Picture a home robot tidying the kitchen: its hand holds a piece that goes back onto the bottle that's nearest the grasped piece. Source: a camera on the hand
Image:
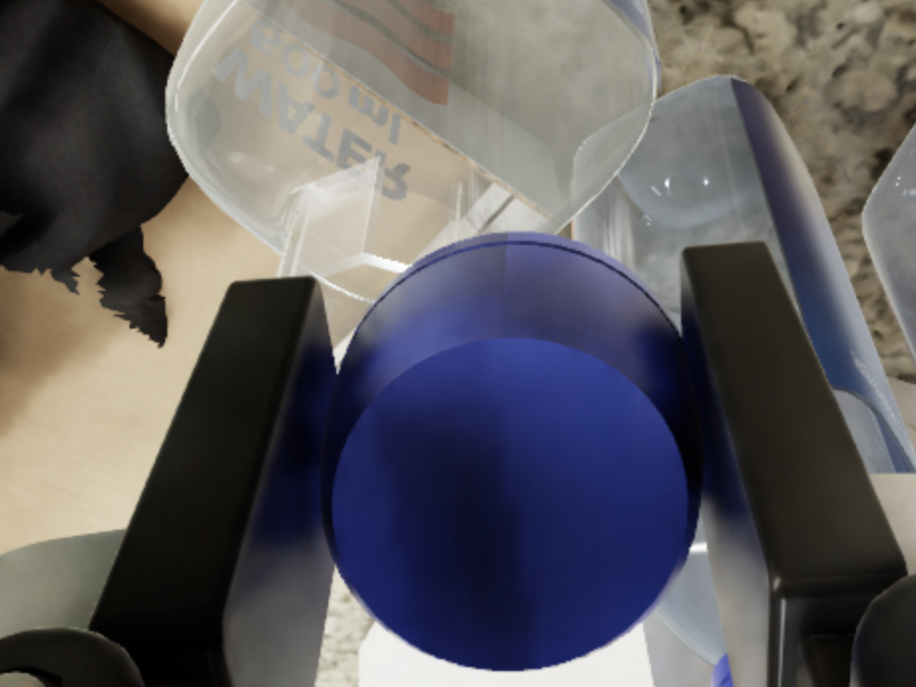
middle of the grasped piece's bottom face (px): (515, 400)
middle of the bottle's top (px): (377, 342)
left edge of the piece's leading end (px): (339, 385)
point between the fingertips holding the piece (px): (507, 351)
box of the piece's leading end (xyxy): [340, 229, 690, 563]
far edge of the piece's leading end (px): (495, 564)
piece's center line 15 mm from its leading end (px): (511, 470)
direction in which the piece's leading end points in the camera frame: [0.00, -0.16, 0.99]
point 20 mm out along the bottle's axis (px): (355, 492)
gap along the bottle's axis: 19.3 mm
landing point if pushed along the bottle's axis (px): (516, 259)
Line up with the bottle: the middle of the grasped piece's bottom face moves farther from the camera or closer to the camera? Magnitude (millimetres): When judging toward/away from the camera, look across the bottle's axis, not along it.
13.5 mm farther
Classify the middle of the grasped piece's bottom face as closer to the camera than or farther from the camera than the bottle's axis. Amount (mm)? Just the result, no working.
13.5 mm closer
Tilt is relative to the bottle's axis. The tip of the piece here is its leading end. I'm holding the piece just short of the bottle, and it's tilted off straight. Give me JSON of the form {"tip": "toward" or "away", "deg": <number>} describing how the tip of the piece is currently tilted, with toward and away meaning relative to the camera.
{"tip": "away", "deg": 27}
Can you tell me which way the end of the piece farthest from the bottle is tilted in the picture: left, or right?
Left
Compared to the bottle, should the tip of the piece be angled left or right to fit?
Left.
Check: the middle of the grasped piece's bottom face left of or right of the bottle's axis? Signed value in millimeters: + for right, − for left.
14.1
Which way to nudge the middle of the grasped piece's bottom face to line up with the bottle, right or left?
left
